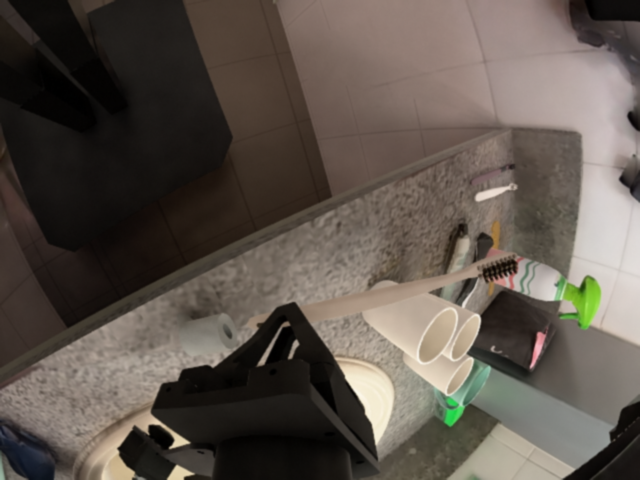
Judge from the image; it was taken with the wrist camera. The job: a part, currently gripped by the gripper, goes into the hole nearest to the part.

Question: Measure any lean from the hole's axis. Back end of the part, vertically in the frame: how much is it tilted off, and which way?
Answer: 2.9°, down

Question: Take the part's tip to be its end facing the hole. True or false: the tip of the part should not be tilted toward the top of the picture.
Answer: True

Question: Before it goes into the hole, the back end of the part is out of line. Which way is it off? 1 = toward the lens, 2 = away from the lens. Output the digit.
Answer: 1

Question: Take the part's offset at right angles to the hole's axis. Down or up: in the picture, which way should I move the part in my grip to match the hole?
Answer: down
